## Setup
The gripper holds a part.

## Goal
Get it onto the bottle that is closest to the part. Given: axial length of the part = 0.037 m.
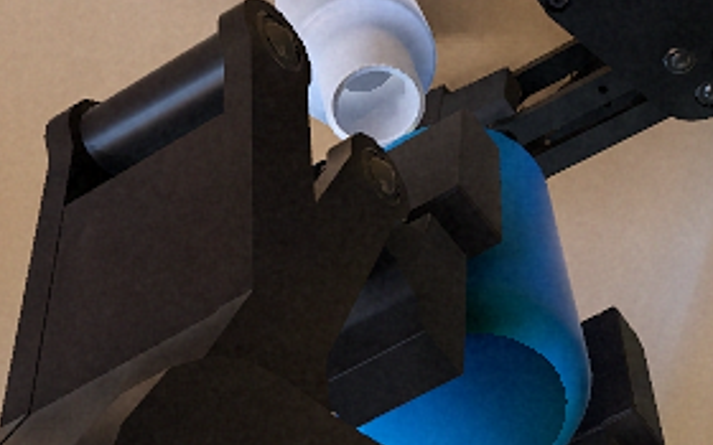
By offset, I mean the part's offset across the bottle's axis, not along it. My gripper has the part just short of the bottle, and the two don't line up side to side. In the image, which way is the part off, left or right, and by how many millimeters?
Right, 5.2 mm
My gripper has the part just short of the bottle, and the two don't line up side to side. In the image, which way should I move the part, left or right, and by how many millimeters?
Left, 5.2 mm
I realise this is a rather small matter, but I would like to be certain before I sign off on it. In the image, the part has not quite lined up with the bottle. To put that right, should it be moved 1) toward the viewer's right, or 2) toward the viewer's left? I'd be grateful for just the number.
2
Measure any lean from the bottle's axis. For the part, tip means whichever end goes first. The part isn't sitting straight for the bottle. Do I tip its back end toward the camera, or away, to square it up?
Away
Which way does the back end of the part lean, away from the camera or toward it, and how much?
Toward the camera, 3 degrees.
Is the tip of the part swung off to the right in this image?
Yes.
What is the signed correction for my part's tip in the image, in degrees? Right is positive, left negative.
-9°
